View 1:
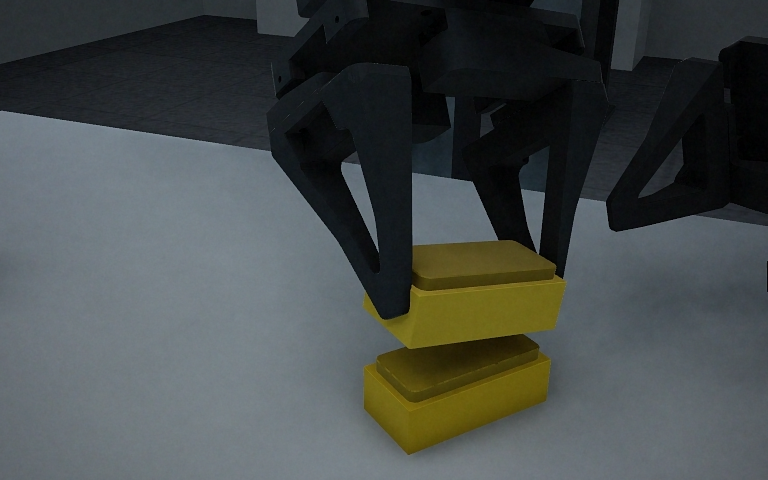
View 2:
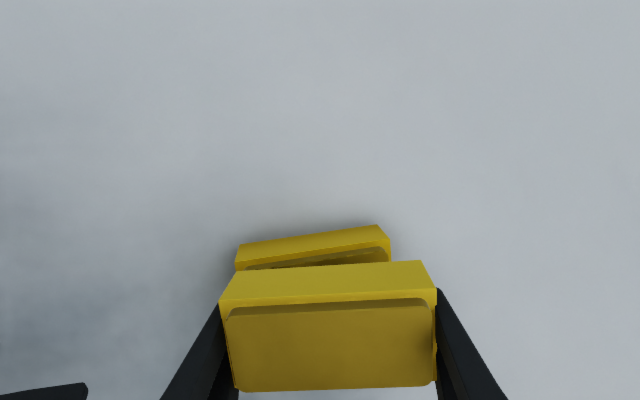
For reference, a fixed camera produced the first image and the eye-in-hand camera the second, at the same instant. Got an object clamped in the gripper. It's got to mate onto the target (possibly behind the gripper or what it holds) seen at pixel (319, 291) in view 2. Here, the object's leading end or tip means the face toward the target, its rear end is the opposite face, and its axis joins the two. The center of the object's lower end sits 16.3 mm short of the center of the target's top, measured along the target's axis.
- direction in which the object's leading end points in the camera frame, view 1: [-0.16, 0.93, 0.34]
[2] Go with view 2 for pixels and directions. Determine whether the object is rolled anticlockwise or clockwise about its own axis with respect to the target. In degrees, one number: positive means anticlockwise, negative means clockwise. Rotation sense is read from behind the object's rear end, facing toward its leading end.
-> -1
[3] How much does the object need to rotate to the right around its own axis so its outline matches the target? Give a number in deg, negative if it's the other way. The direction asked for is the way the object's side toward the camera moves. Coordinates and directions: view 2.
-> -1
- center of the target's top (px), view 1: (458, 351)
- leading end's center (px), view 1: (459, 318)
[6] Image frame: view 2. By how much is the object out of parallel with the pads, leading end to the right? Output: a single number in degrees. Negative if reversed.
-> -1
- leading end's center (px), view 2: (330, 306)
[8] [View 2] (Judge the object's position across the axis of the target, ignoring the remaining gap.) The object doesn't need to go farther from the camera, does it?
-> Yes, it does.
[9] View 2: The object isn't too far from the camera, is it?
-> No, it isn't.
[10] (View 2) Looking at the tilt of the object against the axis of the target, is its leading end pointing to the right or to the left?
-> right
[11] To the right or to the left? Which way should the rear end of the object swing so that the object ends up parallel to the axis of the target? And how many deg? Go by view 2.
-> right, 10°
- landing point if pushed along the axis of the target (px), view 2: (324, 283)
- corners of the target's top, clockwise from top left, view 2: (239, 271), (388, 248), (392, 308), (250, 332)
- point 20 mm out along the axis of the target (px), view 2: (325, 320)
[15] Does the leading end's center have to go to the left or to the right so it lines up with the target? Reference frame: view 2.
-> left
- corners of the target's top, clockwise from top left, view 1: (371, 356), (498, 315), (544, 347), (411, 393)
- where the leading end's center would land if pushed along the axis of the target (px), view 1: (457, 357)
